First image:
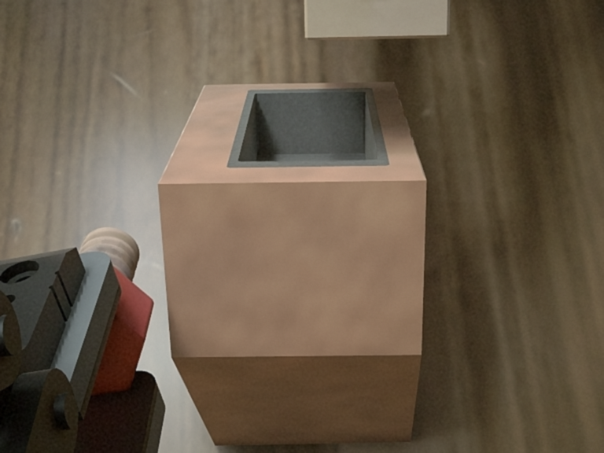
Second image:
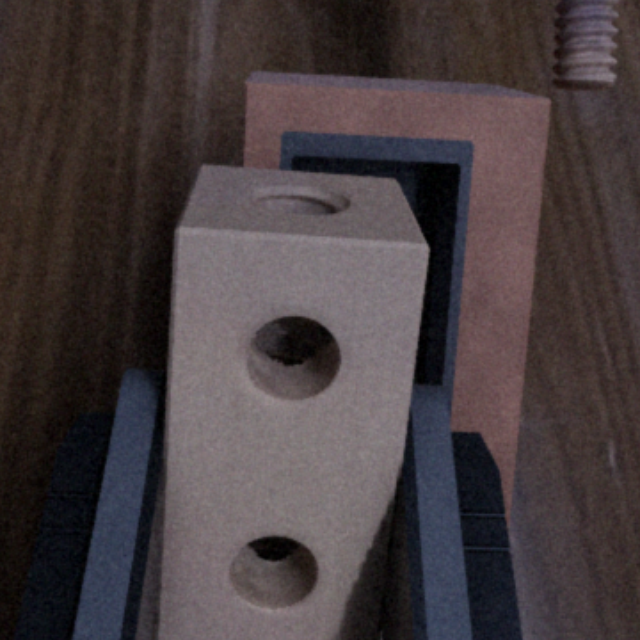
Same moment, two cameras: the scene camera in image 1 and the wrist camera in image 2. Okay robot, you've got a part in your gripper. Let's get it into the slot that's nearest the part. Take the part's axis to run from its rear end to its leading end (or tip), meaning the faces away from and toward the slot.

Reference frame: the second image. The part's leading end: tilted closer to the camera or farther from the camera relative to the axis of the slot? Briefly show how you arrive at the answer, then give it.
Leading end at (283,358)
20 mm back along its center line: (283,427)
If it were straight, that would be at (283,414)
The difference has a component of 13.2 px farther from the camera
At about 6.98 px/mm, that's 13.2 / 6.98 = 1.9 mm
Its rear end leans asin(1.9 / 20) = 5° that way, so its leading end points closer to the camera
Answer: Closer

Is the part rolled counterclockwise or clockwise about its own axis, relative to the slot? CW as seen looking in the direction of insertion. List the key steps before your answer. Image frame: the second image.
Across its leading end, its midline runs from (188,352) to (376,363)
Matched to the slot, that would run from (188,354) to (376,361)
So it's rolled about 2° clockwise
Answer: Clockwise

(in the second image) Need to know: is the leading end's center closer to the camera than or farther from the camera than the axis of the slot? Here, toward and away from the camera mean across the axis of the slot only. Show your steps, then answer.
The second image: leading end at (283,358), slot at (365,324)
The first image: leading end at (372,27), slot at (309,122)
Let g be the gap along the axis, d the offset away from the second image's camera, and s the offset to the right in the second image
s ≈ -14.8 mm
In the second image it looks 1.5 mm out along the axis: 0.35 g + 0.93 d + 0.12 s = 1.5
In the first image it looks 22.1 mm out along the axis: 0.96 g + 0.26 d - 0.05 s = 22.1
Solving: g = 23.7 mm, d = -5.4 mm
Answer: Closer

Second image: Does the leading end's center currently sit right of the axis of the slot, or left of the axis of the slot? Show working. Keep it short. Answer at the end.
Leading end at (283,358), slot at (365,324)
Gap along the axis ≈ 23.6 mm
Pushed straight in, it lands at (283,309)
Its miss has a component of 79.4 px left
Scale that way ≈ 5.38 px/mm
Offset = 79.4 / 5.38 = 14.8 mm
Answer: Left
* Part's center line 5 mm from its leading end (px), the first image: (372,5)
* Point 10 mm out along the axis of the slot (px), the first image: (308,82)
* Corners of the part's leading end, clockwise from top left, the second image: (199,162), (397,177), (357,530), (179,521)
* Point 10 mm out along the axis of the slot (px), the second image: (371,344)
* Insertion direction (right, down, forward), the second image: [-0.04, -0.15, 0.99]
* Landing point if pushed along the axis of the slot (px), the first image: (372,124)
